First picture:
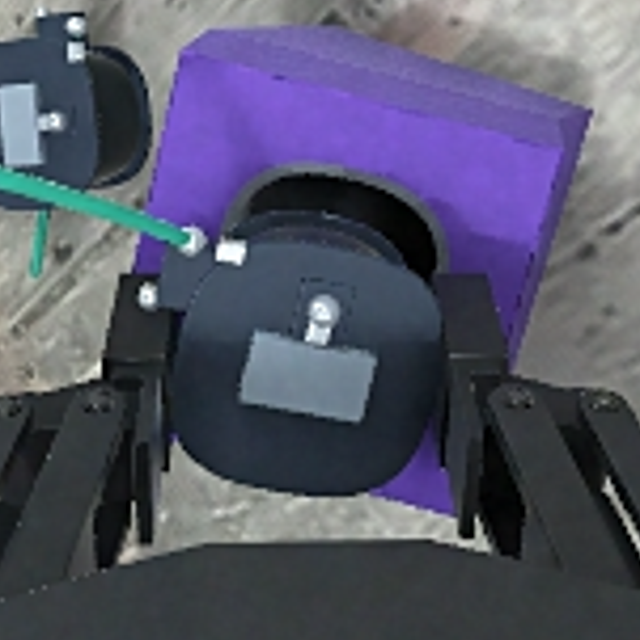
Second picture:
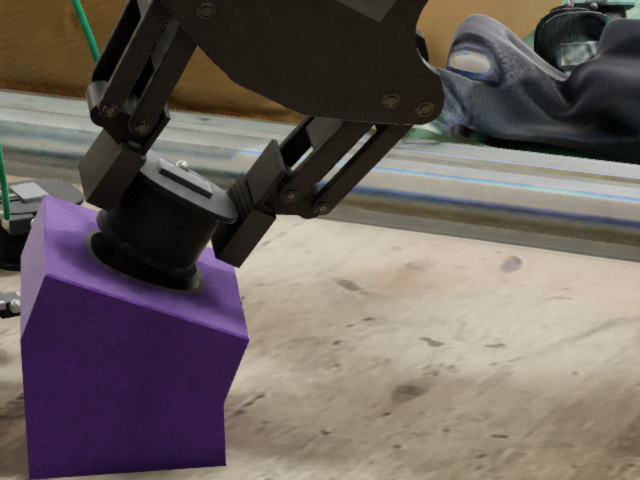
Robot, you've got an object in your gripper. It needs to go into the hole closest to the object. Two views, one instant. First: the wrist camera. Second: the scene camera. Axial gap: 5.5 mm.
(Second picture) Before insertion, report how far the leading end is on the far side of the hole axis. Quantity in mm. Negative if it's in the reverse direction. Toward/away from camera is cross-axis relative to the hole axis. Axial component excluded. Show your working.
The second picture: leading end at (144,246), hole at (144,260)
The first picture: leading end at (303,312), hole at (328,278)
Let g be the gap along the axis, d the offset away from the second picture's camera, and s the offset to the right in the second picture
s ≈ -1.4 mm
In the second picture it looks 3.7 mm out along the axis: 0.94 g + 0.33 d = 3.7
In the first picture it looks 6.0 mm out along the axis: 0.37 g - 0.92 d + 0.09 s = 6.0
Solving: g = 5.5 mm, d = -4.4 mm
Answer: -4.4
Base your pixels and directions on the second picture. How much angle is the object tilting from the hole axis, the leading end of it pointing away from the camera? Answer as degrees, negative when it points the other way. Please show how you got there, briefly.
If it were straight, the object would be seen about 71° from end-on
It's seen about 75° from end-on
Its back end leans 75 - 71 = 4° away from the camera, so its leading end points towards the camera
Answer: -4
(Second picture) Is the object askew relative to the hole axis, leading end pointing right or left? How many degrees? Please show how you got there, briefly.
Leading end at (144,246)
50 mm back along its center line: (233,93)
If it were straight, that would be at (207,84)
The difference has a component of 27.6 px right
At about 3.66 px/mm, that's 27.6 / 3.66 = 7.5 mm
Its back end leans asin(7.5 / 50) = 9° that way, so its leading end points left
Answer: 9° left
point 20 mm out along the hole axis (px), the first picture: (310,330)
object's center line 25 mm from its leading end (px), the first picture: (308,385)
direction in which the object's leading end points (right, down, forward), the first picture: [-0.08, -0.19, 0.98]
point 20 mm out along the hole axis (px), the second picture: (169,197)
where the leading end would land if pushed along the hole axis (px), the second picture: (138,263)
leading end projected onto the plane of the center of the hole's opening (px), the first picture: (308,298)
